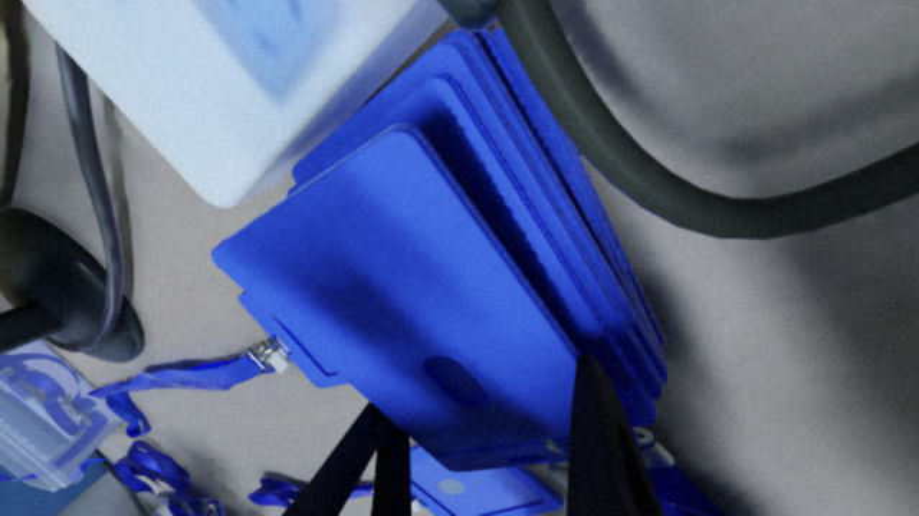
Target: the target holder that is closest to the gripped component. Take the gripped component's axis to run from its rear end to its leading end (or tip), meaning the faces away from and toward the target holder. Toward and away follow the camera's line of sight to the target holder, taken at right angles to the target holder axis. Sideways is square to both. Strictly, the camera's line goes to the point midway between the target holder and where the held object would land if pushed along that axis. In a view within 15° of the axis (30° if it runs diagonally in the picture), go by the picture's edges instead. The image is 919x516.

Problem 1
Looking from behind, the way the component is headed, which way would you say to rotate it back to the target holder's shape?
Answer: Counterclockwise.
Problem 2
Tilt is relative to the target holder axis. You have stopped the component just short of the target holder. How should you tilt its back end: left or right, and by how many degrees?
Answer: Left, 11°
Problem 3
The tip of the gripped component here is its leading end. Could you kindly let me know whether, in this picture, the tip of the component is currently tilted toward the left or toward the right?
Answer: The tip is tilted toward the left.
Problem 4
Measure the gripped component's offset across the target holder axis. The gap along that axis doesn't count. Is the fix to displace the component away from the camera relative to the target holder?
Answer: No
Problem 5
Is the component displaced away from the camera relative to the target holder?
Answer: Yes
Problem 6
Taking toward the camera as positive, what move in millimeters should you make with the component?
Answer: 3.9 mm
